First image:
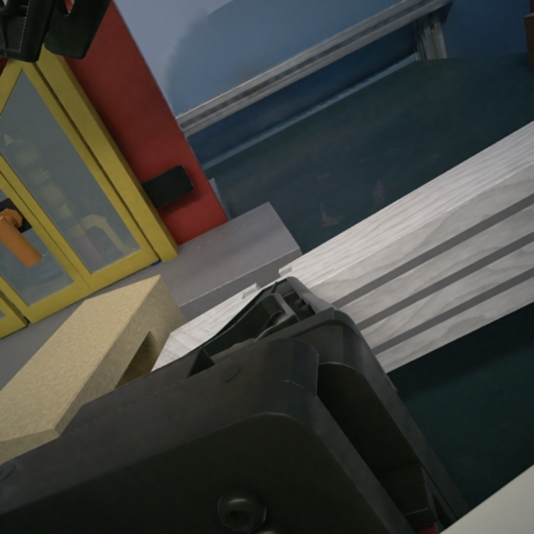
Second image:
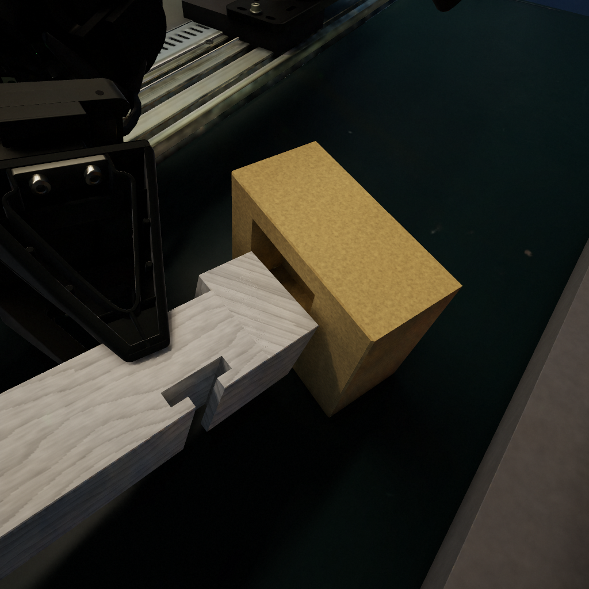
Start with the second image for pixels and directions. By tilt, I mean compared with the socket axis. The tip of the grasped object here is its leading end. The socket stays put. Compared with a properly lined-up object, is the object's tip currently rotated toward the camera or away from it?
The tip is rotated 12° away from the camera.

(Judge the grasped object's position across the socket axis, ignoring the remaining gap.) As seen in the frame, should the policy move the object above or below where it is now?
Above

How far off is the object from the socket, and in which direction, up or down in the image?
9.9 mm down

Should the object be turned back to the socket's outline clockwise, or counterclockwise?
counterclockwise
